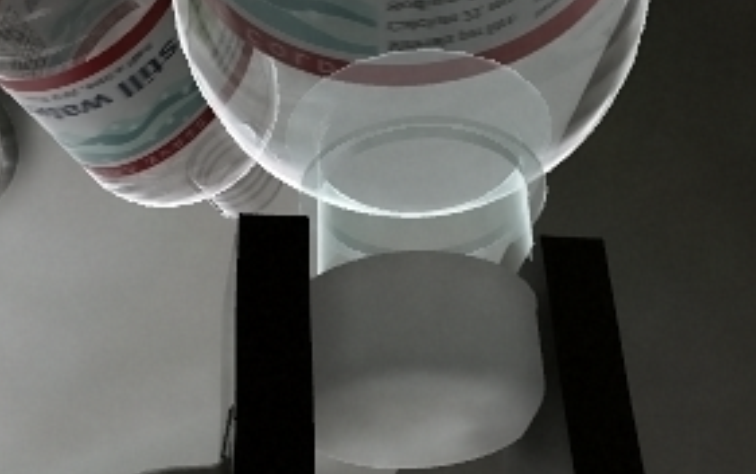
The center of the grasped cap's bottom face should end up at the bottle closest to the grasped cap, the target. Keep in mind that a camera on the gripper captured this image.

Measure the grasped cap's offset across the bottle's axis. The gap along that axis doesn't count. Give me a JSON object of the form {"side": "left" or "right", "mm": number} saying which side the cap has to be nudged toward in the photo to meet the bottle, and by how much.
{"side": "right", "mm": 2.2}
